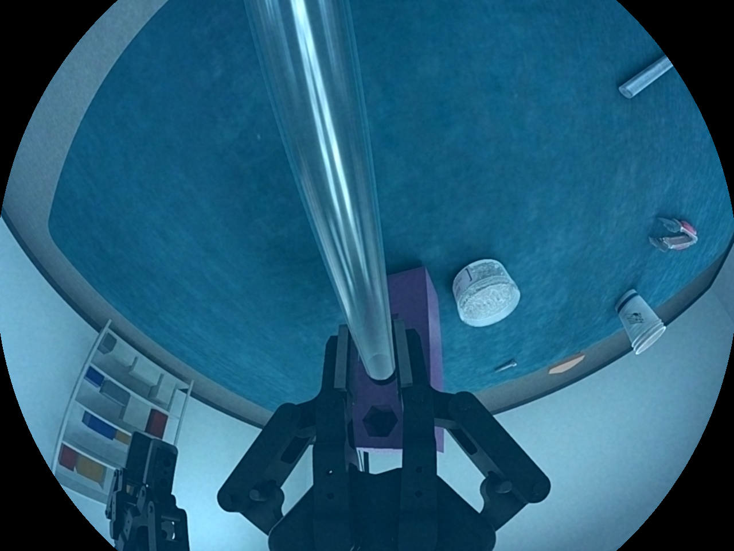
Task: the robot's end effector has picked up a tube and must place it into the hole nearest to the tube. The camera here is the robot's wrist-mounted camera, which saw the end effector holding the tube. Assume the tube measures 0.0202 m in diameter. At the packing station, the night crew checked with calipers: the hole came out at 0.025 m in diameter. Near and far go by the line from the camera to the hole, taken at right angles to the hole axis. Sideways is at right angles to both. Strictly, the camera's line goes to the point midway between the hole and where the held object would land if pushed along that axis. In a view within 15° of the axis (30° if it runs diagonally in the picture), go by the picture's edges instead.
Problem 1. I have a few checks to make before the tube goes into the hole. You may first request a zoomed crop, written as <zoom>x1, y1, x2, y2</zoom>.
<zoom>300, 290, 430, 420</zoom>
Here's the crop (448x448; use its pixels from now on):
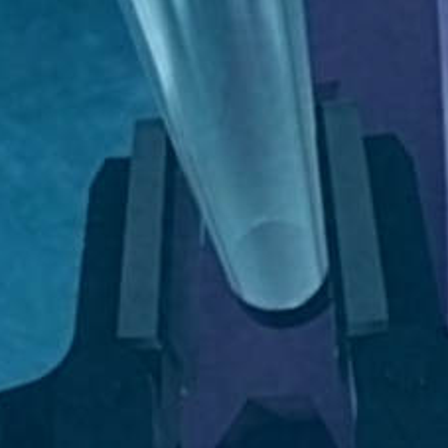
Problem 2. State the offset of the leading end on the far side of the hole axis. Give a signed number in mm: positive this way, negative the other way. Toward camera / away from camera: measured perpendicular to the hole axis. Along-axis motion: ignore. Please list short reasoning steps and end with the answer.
Leading end at (276,262), hole at (289,271)
Gap along the axis ≈ 5.6 mm
Pushed straight in, it lands at (287,273)
Its miss has a component of 0.2 px nearer to the camera
Scale that way ≈ 4.09 px/mm
Offset = 0.2 / 4.09 = 0.0 mm
=> 0.0
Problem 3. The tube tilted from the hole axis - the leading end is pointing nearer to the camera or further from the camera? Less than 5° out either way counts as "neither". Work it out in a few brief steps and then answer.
Leading end at (276,262)
50 mm back along its center line: (249,151)
If it were straight, that would be at (148,133)
The difference has a component of 69.0 px nearer to the camera
At about 4.8 px/mm, that's 69.0 / 4.8 = 14.4 mm
Its tail end leans asin(14.4 / 50) = 17° that way, so its leading end points further from the camera
=> further
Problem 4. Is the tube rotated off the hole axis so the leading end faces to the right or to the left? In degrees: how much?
left, 10°
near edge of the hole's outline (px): (327,308)
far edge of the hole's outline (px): (254,236)
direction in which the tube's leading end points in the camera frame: [0.12, 0.63, 0.76]
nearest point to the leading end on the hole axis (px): (278,260)
